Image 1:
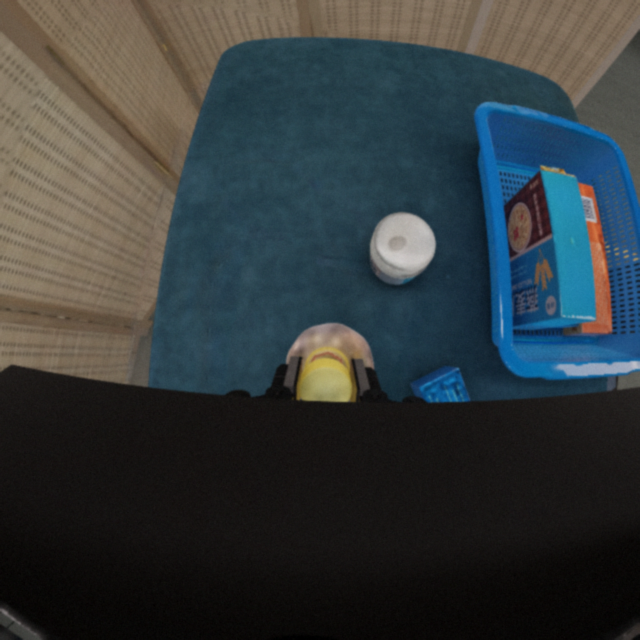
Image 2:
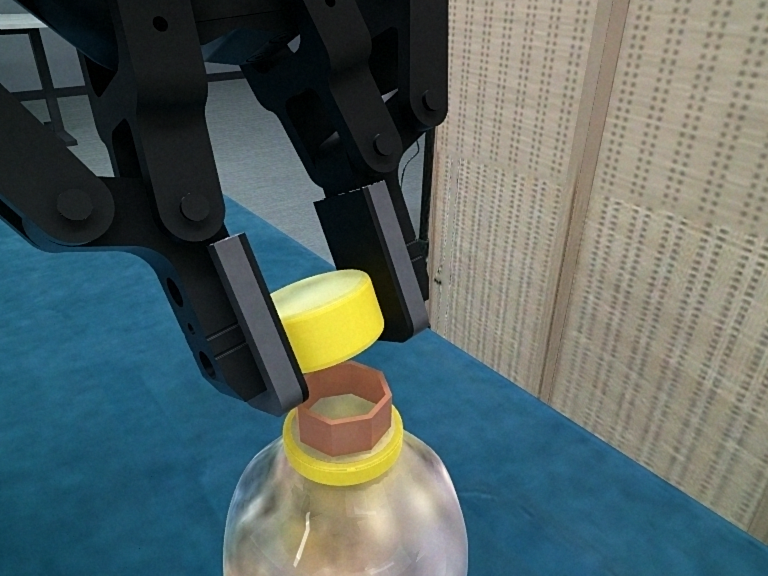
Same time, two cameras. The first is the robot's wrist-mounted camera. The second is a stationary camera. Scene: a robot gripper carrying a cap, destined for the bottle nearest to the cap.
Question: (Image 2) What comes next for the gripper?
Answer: Swing the cap's tail end 16° to the right and 13° toward the viewer, pivoting on its leading end. Shift the cap 3 mm to the right and 4 mm toward the viewer. Then guide it straight on.
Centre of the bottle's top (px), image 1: (325, 370)
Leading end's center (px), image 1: (325, 380)
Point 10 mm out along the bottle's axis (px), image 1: (324, 371)
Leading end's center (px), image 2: (326, 344)
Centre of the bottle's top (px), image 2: (342, 389)
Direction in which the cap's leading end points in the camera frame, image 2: [0.29, 0.91, 0.29]
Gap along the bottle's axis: 11 mm
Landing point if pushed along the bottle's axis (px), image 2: (327, 381)
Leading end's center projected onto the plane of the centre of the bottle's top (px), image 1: (326, 378)
